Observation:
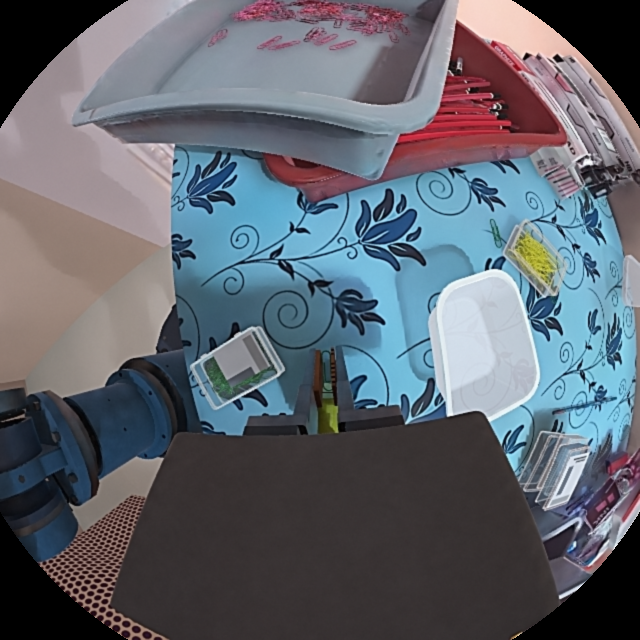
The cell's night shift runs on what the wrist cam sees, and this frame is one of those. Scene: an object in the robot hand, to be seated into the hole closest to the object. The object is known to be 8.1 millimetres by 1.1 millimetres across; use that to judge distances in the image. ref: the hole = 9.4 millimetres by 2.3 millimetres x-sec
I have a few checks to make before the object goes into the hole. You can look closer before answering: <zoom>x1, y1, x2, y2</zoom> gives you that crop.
<zoom>280, 320, 380, 420</zoom>
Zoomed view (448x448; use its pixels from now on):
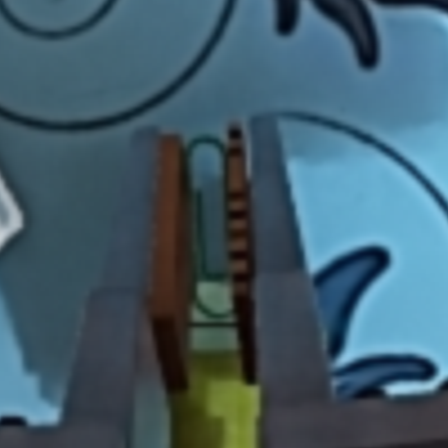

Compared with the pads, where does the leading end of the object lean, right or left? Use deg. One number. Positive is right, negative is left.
-4

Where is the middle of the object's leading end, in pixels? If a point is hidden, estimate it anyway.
(219, 319)

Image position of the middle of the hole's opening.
(207, 324)

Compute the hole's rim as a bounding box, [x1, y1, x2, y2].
[177, 322, 238, 327]

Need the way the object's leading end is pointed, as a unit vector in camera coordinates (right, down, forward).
[0.06, 0.99, 0.13]

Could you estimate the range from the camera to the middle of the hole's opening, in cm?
18.0 cm

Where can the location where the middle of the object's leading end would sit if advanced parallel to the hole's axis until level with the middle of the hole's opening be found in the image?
(219, 328)
